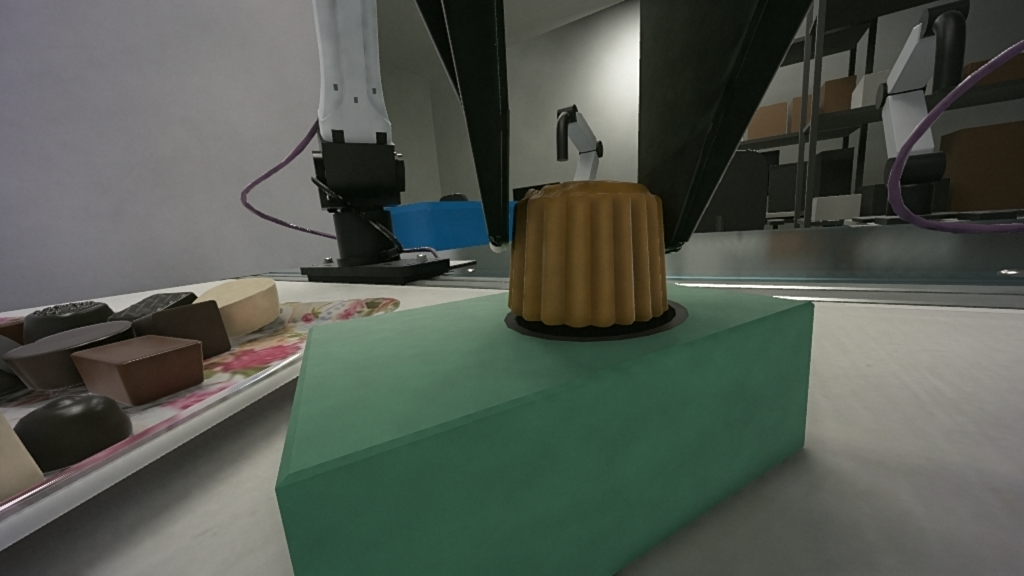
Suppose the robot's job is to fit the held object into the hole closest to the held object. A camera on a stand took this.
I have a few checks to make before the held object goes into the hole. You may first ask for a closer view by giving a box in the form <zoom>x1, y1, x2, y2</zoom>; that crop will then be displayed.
<zoom>410, 80, 760, 430</zoom>
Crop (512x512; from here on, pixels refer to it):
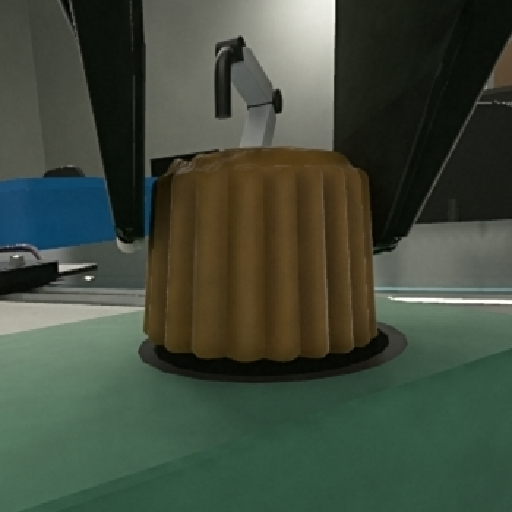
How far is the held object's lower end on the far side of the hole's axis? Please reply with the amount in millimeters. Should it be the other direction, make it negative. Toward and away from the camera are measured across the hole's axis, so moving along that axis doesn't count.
-1.8
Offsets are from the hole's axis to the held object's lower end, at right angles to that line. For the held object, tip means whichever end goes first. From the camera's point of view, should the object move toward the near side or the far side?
Toward the far side.
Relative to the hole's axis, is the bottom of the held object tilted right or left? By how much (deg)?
left, 3 deg
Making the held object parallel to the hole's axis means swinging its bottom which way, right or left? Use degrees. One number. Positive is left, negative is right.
-3
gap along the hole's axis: 1.7 mm
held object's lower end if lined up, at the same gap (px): (266, 326)
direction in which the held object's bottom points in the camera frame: [0.03, 0.98, 0.18]
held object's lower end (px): (256, 329)
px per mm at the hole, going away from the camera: 1.9
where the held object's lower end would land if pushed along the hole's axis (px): (257, 342)
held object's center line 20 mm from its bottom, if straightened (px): (249, 169)
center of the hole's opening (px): (266, 338)
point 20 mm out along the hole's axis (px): (260, 183)
